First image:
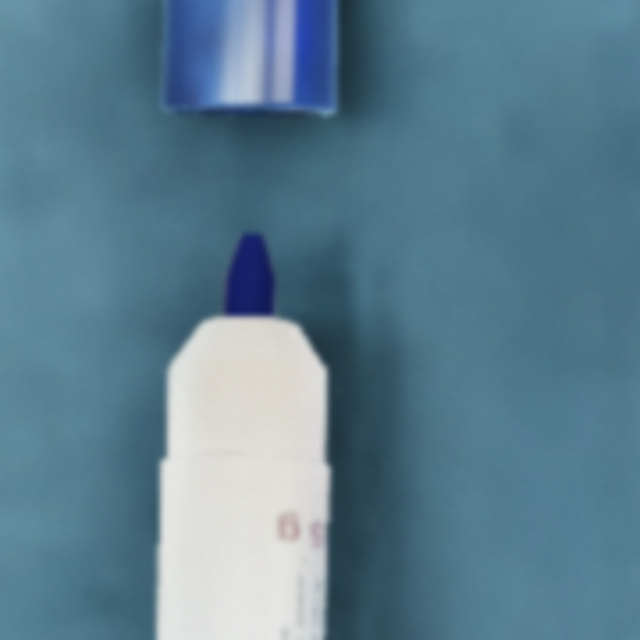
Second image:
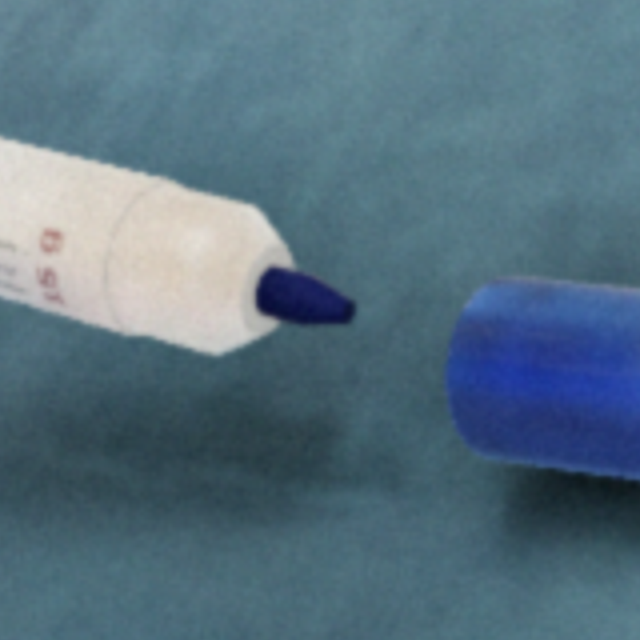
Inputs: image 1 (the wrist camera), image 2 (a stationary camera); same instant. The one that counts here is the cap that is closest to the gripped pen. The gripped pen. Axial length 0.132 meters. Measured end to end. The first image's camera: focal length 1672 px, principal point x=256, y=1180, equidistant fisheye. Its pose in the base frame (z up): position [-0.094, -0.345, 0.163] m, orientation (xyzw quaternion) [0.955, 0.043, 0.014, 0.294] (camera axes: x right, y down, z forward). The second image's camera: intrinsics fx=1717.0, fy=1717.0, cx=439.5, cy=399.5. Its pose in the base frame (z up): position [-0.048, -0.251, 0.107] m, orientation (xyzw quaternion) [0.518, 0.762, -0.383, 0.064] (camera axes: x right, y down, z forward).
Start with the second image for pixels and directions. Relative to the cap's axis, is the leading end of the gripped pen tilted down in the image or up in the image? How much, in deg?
8.0° down
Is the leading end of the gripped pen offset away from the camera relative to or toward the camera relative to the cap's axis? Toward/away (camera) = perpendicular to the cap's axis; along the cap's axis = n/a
toward
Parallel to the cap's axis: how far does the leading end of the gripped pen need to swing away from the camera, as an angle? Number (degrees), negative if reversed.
-13.7
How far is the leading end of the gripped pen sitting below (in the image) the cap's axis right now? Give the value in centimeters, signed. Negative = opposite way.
-0.31
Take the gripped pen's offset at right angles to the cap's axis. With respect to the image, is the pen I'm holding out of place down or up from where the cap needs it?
up
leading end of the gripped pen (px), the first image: x=251, y=235
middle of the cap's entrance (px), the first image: x=248, y=111
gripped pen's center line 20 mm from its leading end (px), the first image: x=245, y=461
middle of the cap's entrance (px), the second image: x=501, y=367
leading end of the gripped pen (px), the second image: x=349, y=312
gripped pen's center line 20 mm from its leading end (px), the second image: x=155, y=259
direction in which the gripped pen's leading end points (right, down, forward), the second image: [0.87, 0.25, -0.42]
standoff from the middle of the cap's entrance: 1.13 cm
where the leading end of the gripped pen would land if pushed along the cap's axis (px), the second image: x=454, y=323
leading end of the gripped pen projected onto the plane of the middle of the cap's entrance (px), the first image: x=254, y=108
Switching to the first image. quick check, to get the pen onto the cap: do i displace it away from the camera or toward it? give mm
away from the camera, 7.4 mm
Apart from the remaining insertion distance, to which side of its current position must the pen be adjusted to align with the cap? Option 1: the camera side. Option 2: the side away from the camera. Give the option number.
2
